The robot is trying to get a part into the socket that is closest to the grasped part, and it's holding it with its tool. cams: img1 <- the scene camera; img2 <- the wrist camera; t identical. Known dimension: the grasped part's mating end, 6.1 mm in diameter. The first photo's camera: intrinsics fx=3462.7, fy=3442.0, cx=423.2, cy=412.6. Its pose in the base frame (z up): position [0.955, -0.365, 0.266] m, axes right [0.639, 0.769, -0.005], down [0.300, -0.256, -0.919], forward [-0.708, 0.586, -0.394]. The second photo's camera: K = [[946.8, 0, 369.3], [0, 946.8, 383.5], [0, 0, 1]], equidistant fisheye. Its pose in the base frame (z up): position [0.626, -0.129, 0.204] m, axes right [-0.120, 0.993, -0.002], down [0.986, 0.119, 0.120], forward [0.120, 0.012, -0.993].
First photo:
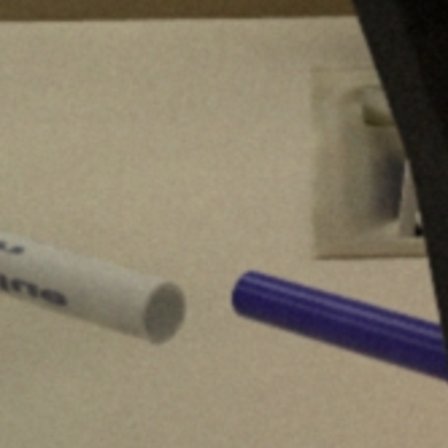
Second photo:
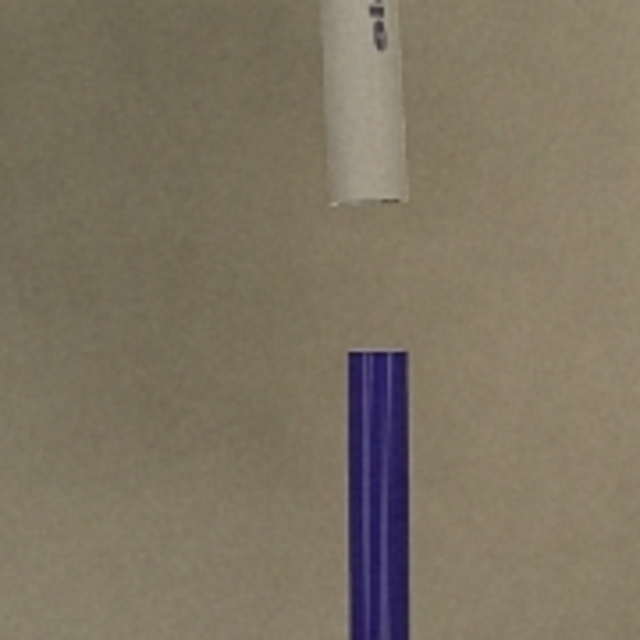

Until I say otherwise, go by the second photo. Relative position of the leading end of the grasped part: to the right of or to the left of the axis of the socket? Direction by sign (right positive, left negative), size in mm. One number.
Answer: 0
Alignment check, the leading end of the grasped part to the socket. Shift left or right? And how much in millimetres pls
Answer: 0 mm
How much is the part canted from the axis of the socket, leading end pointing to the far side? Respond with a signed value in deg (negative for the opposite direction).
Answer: 1
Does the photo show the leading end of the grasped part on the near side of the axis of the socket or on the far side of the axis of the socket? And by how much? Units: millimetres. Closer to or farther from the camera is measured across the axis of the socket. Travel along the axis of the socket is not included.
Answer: 6 mm to the near side
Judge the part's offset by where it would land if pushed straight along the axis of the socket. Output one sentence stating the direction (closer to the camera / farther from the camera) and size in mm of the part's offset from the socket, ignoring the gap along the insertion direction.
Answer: The part is 6 mm closer to the camera.
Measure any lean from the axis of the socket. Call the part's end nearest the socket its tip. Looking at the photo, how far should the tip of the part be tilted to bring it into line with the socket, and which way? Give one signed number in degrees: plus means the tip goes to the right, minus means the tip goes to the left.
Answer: -2°
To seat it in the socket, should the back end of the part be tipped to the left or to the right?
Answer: right
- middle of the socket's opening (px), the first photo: [163, 313]
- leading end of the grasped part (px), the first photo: [249, 294]
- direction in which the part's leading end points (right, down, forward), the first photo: [-0.73, -0.23, 0.64]
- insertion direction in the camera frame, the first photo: [-0.76, -0.24, 0.60]
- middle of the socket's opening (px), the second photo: [368, 202]
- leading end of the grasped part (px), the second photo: [377, 350]
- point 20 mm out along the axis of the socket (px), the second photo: [377, 392]
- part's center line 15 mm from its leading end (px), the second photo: [378, 500]
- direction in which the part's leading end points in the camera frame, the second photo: [-0.01, -1.00, -0.09]
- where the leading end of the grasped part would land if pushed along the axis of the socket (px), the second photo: [370, 197]
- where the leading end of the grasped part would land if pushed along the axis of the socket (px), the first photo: [162, 267]
